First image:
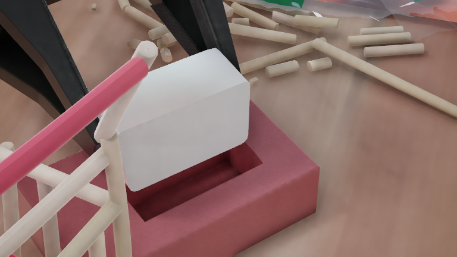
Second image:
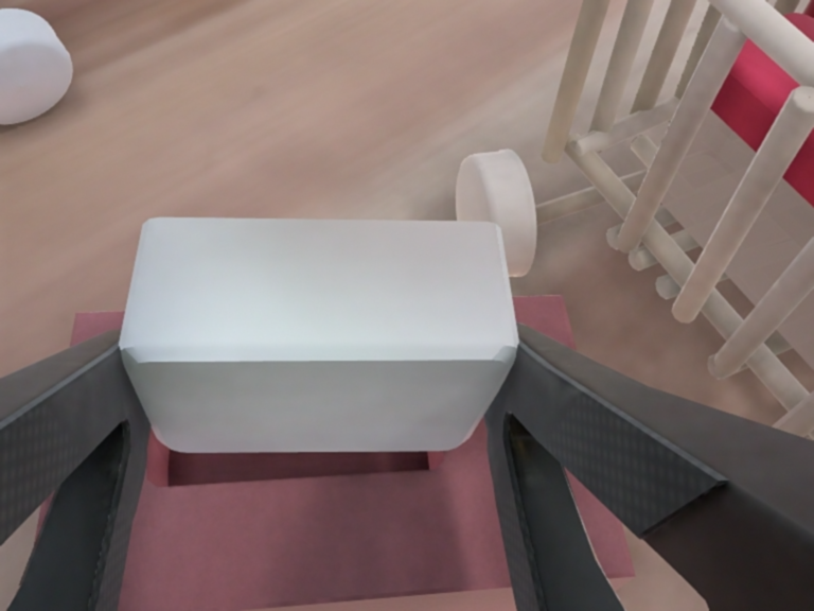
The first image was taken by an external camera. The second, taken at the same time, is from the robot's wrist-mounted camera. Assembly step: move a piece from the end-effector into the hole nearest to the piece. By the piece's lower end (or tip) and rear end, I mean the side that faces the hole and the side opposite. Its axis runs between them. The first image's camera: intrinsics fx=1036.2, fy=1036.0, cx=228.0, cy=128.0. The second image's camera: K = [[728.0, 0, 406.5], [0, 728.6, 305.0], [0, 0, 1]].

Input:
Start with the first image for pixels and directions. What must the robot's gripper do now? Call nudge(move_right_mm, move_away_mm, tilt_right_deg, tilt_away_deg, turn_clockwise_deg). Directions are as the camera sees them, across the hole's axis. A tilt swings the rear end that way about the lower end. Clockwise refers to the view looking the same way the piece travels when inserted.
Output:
nudge(5.3, 0.6, 0, 1, -3)
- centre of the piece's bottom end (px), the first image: [173, 149]
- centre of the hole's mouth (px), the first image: [188, 171]
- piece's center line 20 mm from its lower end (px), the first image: [172, 109]
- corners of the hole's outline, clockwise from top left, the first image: [111, 181], [229, 126], [264, 162], [144, 221]
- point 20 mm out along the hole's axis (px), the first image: [187, 133]
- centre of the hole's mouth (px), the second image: [296, 415]
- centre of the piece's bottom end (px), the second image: [322, 393]
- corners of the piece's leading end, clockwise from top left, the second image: [188, 337], [452, 336], [464, 453], [171, 458]
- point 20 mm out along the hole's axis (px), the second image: [290, 362]
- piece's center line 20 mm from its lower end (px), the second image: [319, 329]
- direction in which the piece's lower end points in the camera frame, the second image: [-0.08, 0.56, 0.82]
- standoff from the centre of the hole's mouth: 13 mm
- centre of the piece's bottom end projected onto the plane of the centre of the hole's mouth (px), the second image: [323, 425]
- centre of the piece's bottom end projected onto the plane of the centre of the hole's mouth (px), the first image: [174, 173]
